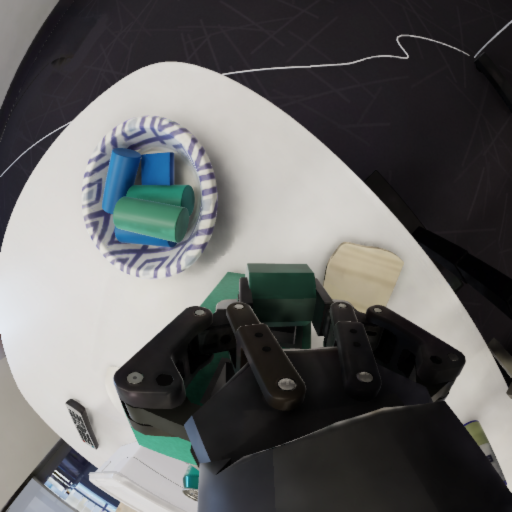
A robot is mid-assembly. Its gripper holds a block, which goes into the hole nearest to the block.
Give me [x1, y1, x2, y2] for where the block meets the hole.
[190, 230, 330, 370]
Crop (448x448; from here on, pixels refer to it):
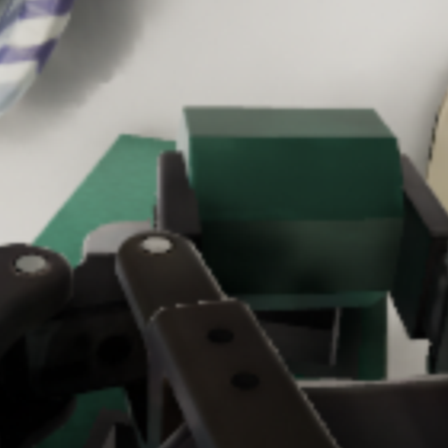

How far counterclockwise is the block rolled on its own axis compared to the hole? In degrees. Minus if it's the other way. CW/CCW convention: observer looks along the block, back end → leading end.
17

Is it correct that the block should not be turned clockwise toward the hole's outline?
No

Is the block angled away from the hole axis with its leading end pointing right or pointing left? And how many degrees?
1° right

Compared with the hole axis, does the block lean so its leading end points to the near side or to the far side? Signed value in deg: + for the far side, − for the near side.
1

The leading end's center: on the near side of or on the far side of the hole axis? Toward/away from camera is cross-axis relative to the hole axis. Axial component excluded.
far side

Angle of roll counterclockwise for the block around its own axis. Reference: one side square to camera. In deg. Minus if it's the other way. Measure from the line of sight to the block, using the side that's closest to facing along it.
13
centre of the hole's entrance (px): (241, 295)
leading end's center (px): (272, 289)
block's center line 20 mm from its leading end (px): (280, 205)
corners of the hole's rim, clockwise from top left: (167, 237), (344, 262), (334, 366), (119, 331)
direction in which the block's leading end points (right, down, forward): [-0.05, 0.95, 0.32]
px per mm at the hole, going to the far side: 2.5
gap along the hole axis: 1.2 mm
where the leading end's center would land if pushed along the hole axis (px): (271, 293)
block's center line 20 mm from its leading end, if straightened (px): (281, 205)
